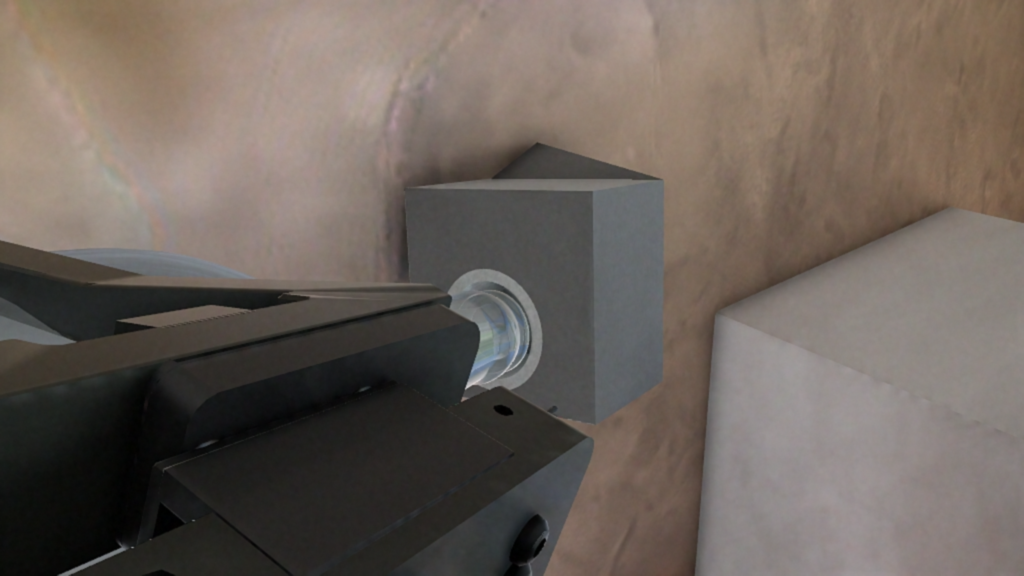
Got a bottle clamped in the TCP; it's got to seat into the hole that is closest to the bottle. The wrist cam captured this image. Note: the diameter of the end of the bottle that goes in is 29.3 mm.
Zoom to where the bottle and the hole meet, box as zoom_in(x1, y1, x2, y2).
zoom_in(450, 210, 700, 460)
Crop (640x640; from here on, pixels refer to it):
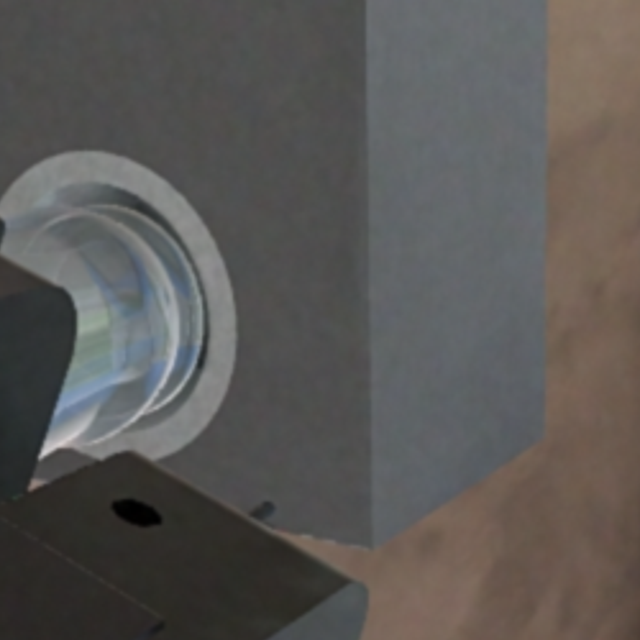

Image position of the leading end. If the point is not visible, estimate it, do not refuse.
[119, 309]

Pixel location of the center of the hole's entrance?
[102, 308]

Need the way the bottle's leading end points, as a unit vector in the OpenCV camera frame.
[0.52, -0.11, 0.85]

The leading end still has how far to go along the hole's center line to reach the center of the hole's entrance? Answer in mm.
13.7 mm

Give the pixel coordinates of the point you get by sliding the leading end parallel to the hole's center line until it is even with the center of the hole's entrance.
[179, 286]

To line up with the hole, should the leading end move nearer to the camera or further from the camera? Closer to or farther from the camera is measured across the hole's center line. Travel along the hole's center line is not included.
Further

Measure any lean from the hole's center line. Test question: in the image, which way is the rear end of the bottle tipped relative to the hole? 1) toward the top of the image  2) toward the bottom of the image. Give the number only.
1

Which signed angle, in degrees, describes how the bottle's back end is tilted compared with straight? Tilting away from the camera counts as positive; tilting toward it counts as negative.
-5.2°

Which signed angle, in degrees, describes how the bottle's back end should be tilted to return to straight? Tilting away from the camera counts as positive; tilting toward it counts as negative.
+5.2°

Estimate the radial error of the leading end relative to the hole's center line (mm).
13.8
